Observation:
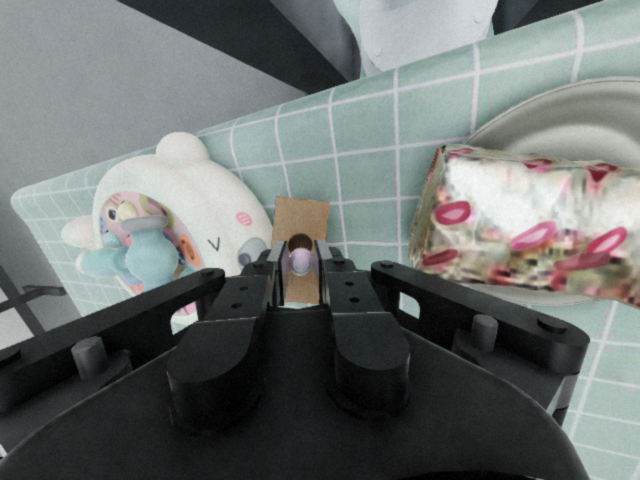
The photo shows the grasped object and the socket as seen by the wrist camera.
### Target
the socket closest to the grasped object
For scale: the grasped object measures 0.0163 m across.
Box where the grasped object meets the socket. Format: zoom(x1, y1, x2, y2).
zoom(270, 220, 370, 320)
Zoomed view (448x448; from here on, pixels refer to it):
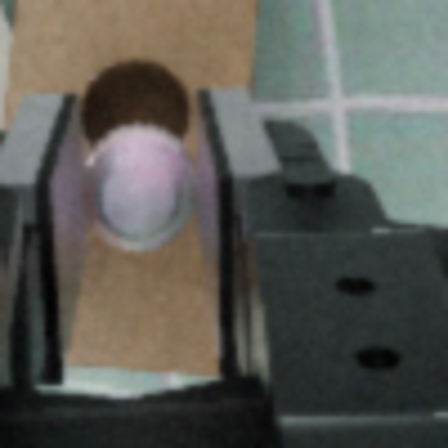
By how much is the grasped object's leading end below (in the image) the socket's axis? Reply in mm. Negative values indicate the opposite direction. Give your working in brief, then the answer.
Leading end at (139, 179), socket at (135, 119)
Gap along the axis ≈ 15.8 mm
Pushed straight in, it lands at (138, 168)
Its miss has a component of 49.2 px toward the bottom of the picture
Scale that way ≈ 6.29 px/mm
Offset = 49.2 / 6.29 = 7.8 mm
Final answer: 7.8
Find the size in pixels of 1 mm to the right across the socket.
6.3
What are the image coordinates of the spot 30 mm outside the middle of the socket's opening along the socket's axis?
(136, 131)
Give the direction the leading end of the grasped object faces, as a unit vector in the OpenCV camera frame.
[-0.08, -0.01, 1.00]
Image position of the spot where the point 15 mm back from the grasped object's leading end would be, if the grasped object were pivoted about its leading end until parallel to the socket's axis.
(140, 191)
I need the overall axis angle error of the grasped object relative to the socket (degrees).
1
